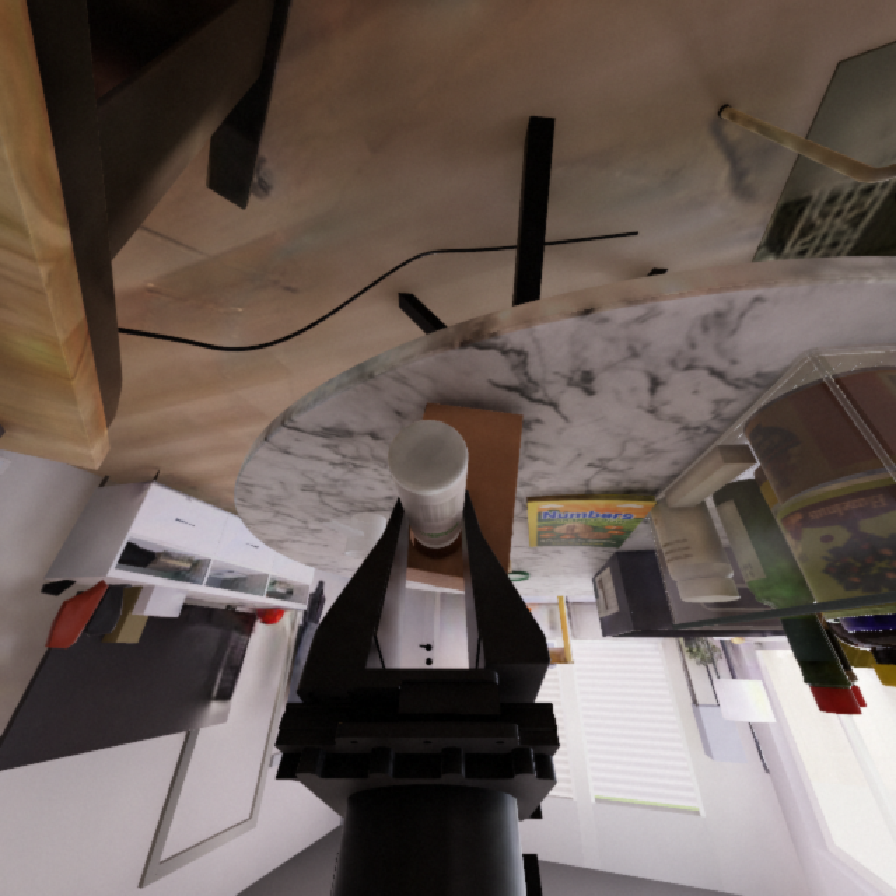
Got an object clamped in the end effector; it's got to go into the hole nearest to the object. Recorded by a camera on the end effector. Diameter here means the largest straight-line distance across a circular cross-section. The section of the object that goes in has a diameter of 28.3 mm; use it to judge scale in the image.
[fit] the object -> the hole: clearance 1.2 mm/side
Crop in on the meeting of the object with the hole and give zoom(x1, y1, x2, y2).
zoom(360, 400, 540, 580)
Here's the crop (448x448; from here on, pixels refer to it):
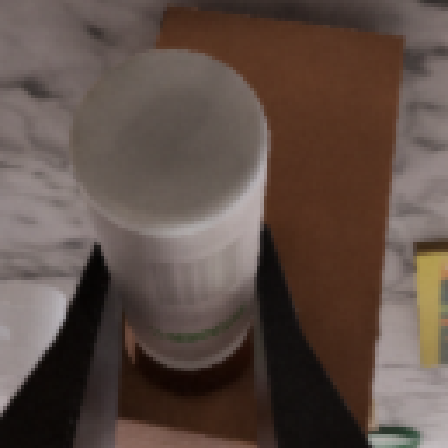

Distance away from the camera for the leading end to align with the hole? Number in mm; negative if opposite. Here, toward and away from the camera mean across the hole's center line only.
-2.8

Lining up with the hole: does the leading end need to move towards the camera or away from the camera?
Towards
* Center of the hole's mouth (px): [192, 326]
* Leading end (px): [190, 305]
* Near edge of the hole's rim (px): [204, 394]
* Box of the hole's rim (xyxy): [125, 261, 260, 396]
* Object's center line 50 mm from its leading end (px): [179, 217]
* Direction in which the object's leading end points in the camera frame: [0.01, 0.49, 0.87]
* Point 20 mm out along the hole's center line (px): [187, 296]

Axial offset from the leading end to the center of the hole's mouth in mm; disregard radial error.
Unclear at this size: about 0 to 19 mm. A closer look would settle it.
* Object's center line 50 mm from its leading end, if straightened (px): [174, 211]
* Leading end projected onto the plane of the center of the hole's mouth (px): [191, 314]
